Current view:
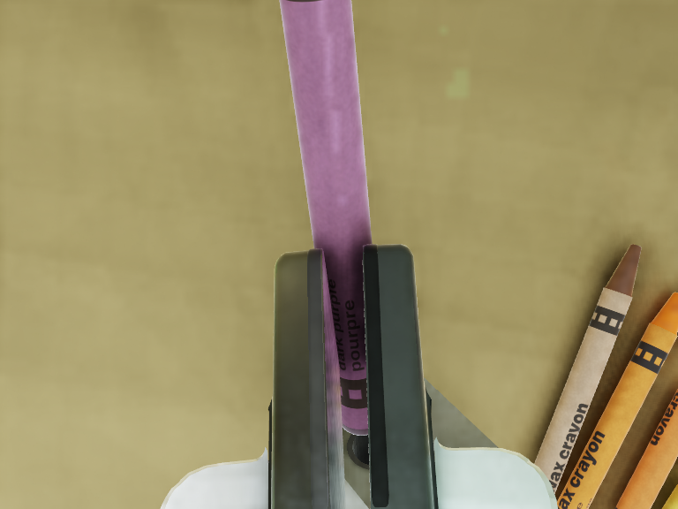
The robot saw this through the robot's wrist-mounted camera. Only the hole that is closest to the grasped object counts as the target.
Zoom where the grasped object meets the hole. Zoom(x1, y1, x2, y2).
zoom(230, 229, 510, 509)
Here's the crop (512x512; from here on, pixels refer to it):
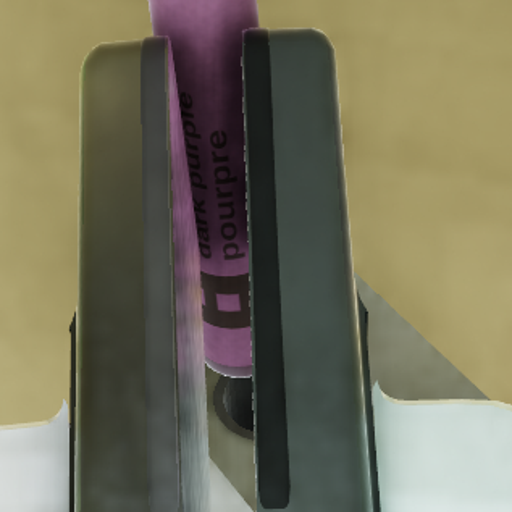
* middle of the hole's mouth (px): (268, 396)
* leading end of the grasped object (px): (242, 347)
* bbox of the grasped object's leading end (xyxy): [200, 316, 284, 380]
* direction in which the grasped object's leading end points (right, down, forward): [0.10, 0.81, 0.58]
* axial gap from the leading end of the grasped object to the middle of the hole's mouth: 1.21 cm
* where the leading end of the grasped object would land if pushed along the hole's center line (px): (250, 435)
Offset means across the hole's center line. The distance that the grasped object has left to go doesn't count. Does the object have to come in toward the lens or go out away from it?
out
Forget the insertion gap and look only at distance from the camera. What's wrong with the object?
Too close to the camera.
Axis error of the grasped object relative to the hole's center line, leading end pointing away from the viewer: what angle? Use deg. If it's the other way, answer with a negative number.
-1
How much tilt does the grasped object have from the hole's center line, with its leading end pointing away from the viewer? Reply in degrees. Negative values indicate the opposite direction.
-1
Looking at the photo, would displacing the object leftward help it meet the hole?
No
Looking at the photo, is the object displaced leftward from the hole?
Yes
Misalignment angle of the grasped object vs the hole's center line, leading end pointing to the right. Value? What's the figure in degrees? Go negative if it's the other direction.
1
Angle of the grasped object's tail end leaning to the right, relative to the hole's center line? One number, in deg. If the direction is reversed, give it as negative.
-1
